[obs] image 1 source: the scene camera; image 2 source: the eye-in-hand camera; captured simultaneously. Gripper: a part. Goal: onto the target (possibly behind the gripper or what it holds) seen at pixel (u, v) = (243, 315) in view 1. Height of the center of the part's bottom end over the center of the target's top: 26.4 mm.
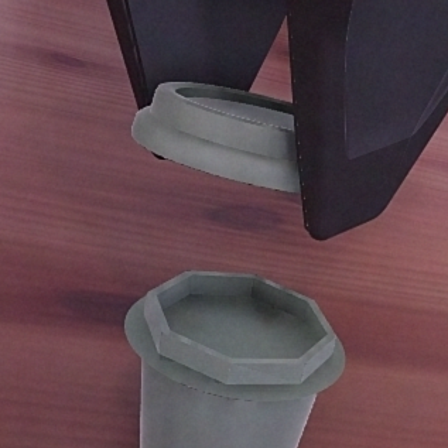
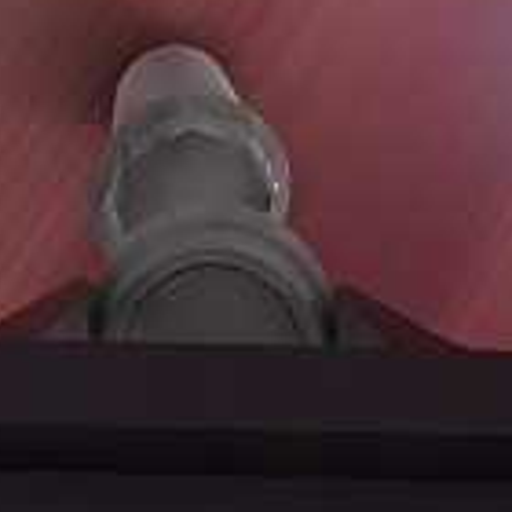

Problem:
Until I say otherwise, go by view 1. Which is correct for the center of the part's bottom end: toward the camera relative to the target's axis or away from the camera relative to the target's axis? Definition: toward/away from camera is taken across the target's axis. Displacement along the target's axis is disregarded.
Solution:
toward

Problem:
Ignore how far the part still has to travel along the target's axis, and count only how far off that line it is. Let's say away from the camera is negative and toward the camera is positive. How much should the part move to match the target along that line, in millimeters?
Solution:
-0.9 mm

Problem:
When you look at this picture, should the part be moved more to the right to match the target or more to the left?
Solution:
right

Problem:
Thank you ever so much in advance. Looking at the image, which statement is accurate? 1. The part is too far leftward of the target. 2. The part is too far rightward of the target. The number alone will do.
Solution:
1

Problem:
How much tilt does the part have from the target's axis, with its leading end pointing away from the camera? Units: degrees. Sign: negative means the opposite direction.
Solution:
-9.4

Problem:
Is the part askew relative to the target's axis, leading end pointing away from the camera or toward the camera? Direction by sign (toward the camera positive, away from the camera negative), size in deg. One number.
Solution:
+9.4

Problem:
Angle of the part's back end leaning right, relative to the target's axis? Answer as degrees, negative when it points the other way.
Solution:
-1.3
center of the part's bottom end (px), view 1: (261, 160)
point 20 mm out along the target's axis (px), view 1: (266, 201)
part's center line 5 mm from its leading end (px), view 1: (267, 126)
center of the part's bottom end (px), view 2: (212, 332)
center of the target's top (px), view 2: (194, 208)
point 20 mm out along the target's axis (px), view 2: (209, 287)
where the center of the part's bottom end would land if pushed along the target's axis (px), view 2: (191, 220)
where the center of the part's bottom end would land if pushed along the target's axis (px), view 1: (232, 315)

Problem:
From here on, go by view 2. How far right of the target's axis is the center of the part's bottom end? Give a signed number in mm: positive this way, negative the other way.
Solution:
-0.8

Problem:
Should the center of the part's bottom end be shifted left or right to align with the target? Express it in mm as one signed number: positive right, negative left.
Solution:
+0.8

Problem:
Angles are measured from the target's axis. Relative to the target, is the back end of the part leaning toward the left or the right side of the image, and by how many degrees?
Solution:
Toward the left side, 6.8 degrees
